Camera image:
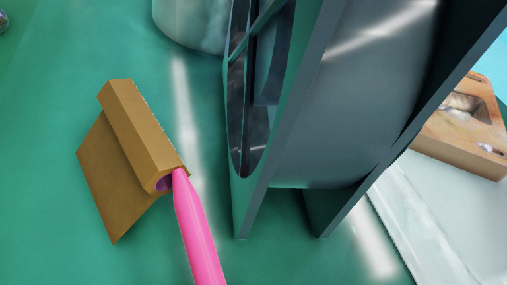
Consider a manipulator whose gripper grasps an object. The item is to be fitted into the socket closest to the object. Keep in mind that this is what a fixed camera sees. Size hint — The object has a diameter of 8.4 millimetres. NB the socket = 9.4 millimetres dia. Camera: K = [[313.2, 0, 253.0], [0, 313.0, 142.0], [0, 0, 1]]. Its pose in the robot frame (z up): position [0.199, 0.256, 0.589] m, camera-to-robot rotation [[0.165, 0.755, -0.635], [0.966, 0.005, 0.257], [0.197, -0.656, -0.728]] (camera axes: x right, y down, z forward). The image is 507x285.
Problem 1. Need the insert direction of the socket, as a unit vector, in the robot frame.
[-0.91, -0.42, 0.00]
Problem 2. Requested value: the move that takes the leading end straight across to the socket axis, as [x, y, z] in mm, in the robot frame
[1.2, -2.5, -5.7]
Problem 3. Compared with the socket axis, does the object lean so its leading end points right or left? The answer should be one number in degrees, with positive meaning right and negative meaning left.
12
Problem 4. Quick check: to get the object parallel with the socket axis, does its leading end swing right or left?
Left
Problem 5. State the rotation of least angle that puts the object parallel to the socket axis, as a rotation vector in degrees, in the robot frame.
[3, -6, 11]
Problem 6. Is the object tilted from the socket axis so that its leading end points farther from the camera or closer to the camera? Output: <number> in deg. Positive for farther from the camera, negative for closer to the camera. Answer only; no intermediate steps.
-3
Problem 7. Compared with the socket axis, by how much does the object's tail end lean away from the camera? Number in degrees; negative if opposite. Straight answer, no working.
3
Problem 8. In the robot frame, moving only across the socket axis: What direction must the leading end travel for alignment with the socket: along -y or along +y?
-y
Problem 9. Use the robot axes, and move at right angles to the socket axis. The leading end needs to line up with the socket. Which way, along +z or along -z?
-z
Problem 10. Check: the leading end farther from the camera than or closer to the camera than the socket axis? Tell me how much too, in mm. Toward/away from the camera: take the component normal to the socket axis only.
Closer, 4.7 mm
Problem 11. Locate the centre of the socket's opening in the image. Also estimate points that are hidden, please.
[168, 181]
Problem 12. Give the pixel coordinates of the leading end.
[177, 171]
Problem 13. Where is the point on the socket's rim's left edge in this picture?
[156, 188]
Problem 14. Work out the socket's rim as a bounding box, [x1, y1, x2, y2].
[155, 172, 180, 190]
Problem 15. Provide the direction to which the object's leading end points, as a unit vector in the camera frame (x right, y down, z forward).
[-0.36, -0.81, 0.47]
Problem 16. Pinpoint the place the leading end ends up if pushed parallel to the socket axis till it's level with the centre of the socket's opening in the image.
[176, 169]
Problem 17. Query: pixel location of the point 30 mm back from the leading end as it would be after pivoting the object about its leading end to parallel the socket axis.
[222, 246]
